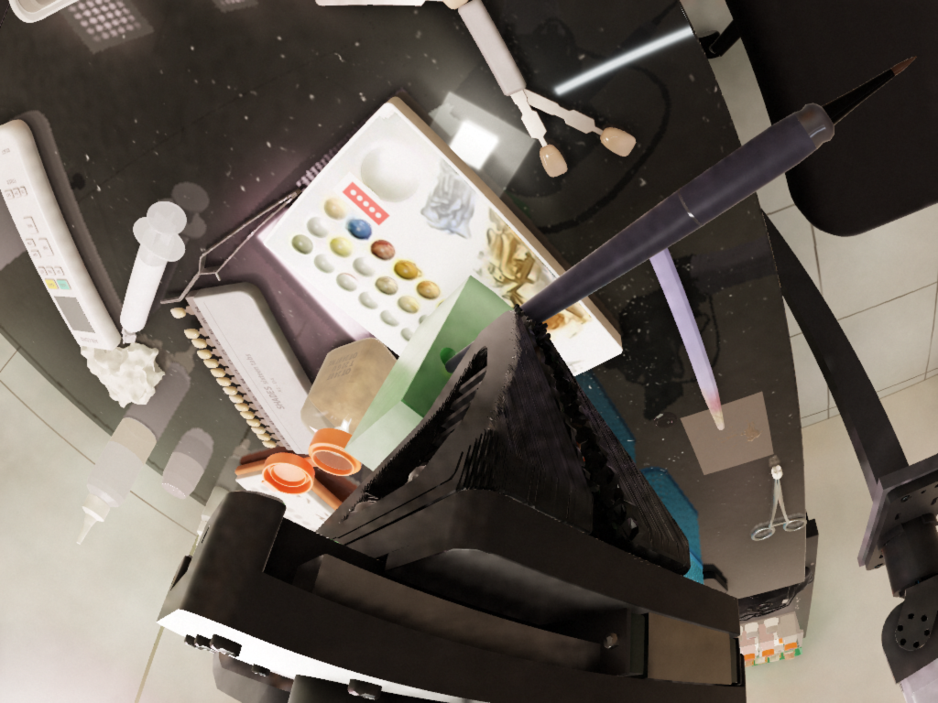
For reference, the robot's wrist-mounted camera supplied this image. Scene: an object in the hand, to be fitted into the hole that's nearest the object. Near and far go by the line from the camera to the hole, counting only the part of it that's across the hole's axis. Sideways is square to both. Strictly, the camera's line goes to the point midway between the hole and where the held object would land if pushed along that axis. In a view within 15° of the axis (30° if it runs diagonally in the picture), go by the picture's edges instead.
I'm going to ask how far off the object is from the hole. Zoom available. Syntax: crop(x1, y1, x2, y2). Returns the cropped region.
crop(390, 320, 490, 420)
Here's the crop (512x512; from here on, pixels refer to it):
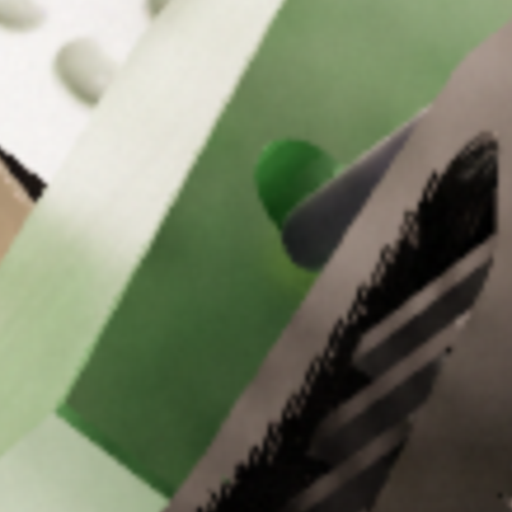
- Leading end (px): (302, 246)
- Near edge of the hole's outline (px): (277, 229)
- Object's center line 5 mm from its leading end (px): (344, 218)
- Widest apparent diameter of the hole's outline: 140 px
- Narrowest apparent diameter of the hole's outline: 89 px
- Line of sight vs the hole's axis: 50.3°
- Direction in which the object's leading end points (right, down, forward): [-0.58, 0.39, 0.72]
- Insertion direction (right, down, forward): [-0.61, 0.51, 0.61]
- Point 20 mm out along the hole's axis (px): (500, 39)
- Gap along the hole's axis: 0.06 cm
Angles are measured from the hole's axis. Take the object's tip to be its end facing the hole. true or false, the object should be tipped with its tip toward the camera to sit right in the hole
true
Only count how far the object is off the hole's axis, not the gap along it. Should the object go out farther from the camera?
Yes
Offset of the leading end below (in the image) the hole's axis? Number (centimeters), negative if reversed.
0.19
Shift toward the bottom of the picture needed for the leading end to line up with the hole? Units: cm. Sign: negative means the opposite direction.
-0.19
